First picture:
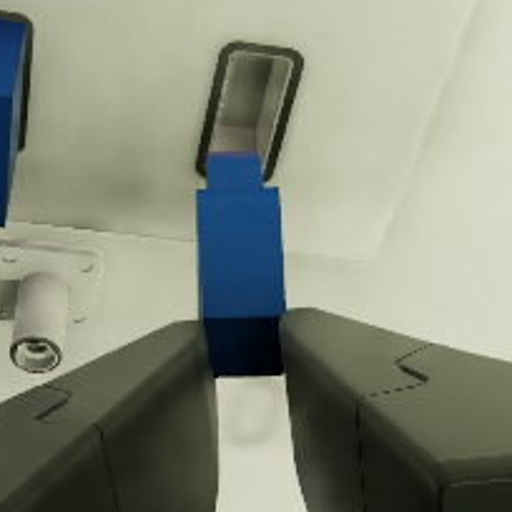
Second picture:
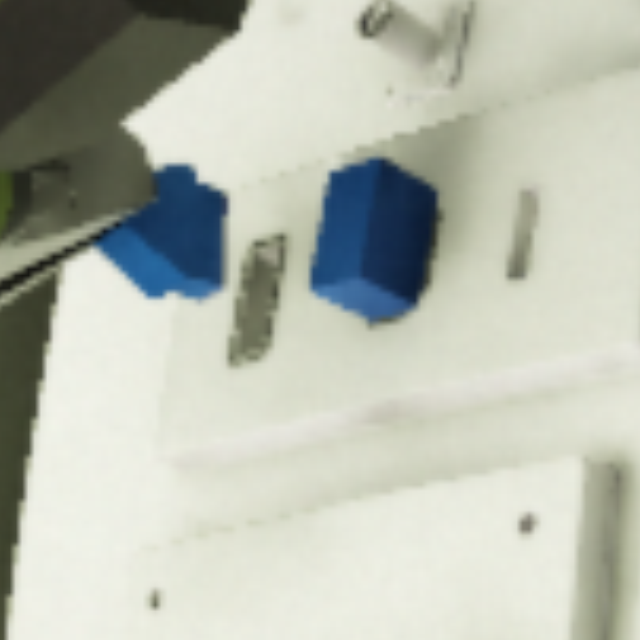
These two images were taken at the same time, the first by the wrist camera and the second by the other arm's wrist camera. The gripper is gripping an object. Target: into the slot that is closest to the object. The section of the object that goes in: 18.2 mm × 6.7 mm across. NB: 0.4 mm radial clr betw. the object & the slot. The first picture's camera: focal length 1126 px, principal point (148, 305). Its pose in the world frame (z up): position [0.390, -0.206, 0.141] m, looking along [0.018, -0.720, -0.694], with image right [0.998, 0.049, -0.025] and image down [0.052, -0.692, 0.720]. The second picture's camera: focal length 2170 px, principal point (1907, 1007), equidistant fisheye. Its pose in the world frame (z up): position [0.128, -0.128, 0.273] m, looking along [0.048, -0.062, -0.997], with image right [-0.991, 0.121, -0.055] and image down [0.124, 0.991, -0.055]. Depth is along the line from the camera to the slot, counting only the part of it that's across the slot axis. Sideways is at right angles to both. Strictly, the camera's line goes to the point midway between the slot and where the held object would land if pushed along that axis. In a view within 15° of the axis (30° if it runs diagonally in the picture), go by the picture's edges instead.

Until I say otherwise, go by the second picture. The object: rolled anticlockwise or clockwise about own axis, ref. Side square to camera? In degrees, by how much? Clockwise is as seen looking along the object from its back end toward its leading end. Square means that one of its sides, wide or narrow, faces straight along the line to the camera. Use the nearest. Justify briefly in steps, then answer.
Across its leading end, its midline runs from (213, 296) to (215, 199)
Square to the camera, that would run from (194, 298) to (234, 196)
So it's rolled about 34° anticlockwise
So: Anticlockwise, 34°
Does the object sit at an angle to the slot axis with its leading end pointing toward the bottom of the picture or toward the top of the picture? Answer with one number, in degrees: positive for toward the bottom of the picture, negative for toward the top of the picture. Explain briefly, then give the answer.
Leading end at (214, 247)
20 mm back along its center line: (132, 217)
If it were straight, that would be at (135, 208)
The difference has a component of 9.0 px toward the bottom of the picture
At about 6.29 px/mm, that's 9.0 / 6.29 = 1.4 mm
Its back end leans asin(1.4 / 20) = 4° that way, so its leading end points toward the top of the picture
So: -4
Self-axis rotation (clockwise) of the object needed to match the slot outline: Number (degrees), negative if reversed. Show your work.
Across its leading end, its midline runs from (213, 296) to (215, 199)
Matched to the slot, that would run from (207, 298) to (221, 197)
So it's rolled about 10° anticlockwise
So: 10
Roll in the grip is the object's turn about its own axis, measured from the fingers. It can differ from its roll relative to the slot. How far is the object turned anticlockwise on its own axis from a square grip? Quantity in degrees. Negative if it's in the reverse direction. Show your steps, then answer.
Across its leading end, its midline runs from (213, 296) to (215, 199)
Square in the fingers, that would run from (217, 293) to (210, 202)
So it's rolled about 7° clockwise
So: -7
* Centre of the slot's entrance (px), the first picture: (247, 117)
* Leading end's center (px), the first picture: (231, 209)
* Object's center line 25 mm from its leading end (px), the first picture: (243, 343)
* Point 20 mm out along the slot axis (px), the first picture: (253, 215)
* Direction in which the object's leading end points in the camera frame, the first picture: [0.00, -0.67, 0.74]
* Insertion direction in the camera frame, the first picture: [0.03, -0.72, 0.69]
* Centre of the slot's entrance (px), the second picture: (257, 299)
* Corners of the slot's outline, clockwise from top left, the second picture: (252, 252), (280, 243), (262, 348), (234, 357)
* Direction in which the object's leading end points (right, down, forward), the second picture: [0.07, -0.02, 1.00]
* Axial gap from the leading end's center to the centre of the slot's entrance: 14.3 mm
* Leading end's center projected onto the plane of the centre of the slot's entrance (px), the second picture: (267, 274)
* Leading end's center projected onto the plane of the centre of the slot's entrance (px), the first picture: (229, 141)
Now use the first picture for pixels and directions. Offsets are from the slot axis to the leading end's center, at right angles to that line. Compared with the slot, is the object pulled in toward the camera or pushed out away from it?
Pushed out
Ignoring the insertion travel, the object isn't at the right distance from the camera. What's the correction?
Bring it closer to the camera.
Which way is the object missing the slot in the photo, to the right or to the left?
It's missing it to the left.
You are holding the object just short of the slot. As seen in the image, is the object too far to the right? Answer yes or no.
No
